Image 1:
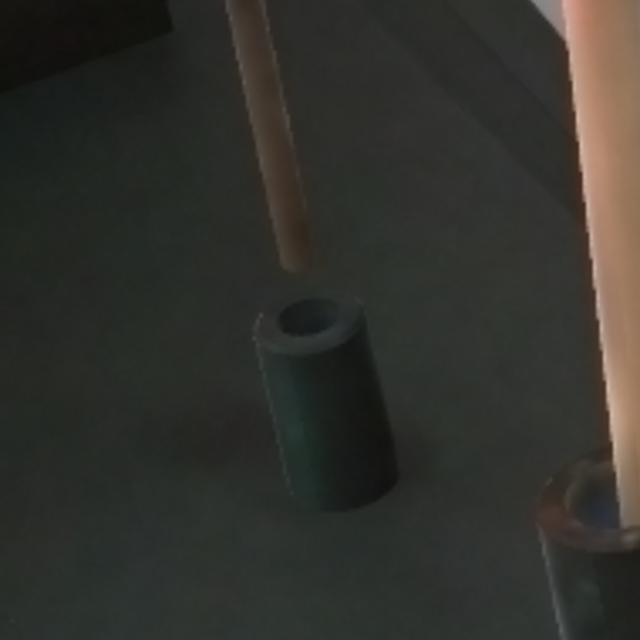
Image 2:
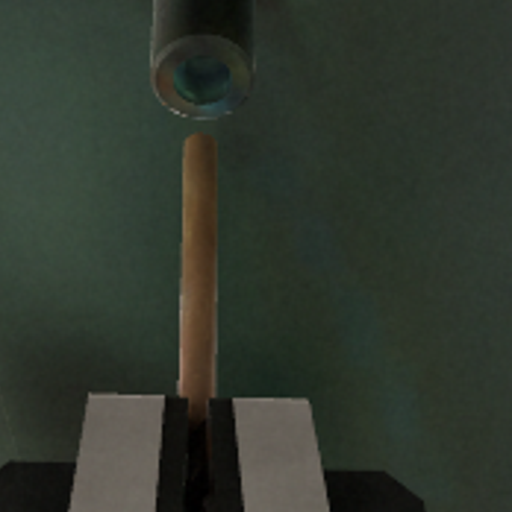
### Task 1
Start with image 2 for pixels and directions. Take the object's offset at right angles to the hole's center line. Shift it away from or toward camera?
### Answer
Toward
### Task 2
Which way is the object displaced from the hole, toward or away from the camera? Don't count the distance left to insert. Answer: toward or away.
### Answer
away
